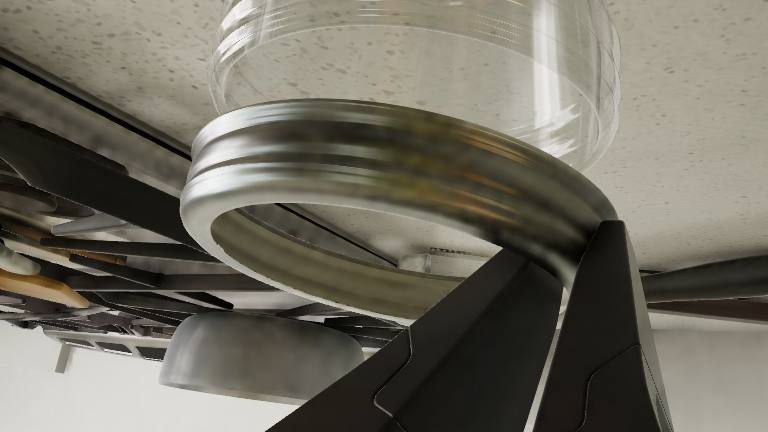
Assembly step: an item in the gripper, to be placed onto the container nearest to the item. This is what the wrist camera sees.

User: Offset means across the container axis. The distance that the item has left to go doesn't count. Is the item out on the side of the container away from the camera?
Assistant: Yes

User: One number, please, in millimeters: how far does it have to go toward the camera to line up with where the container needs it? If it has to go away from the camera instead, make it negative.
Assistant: +8 mm

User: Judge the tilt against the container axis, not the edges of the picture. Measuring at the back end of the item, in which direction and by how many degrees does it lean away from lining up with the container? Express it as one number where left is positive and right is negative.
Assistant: +4°

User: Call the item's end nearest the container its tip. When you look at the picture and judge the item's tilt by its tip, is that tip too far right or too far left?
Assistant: The tip is too far right.

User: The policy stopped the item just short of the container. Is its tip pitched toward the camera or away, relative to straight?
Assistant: Its tip is pitched away from the camera.

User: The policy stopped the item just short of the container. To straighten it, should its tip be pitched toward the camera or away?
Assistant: Its tip should be pitched toward the camera.

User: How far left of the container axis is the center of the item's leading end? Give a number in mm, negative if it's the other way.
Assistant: -1

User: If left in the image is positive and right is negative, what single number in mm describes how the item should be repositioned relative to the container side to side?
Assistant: +1 mm

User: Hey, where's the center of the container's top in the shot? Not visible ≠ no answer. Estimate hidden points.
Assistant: x=406, y=135

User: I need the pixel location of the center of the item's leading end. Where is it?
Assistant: x=400, y=209

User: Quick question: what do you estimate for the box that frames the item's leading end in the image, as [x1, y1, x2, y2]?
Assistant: [193, 95, 621, 279]

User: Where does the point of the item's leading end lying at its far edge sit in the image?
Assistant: x=392, y=267

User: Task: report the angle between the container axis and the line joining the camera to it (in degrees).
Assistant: 65 degrees

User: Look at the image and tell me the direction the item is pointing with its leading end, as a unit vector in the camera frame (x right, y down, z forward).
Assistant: [0.21, -0.92, 0.35]

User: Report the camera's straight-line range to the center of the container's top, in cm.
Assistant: 14.3 cm

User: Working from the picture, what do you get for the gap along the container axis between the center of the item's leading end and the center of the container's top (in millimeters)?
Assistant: 14 mm

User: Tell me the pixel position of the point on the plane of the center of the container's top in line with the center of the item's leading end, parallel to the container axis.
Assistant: x=408, y=150

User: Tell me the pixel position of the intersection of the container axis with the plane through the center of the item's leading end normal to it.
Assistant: x=398, y=196

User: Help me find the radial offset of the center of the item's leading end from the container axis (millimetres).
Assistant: 8 mm

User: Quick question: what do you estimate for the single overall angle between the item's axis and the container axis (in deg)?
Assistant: 5 degrees
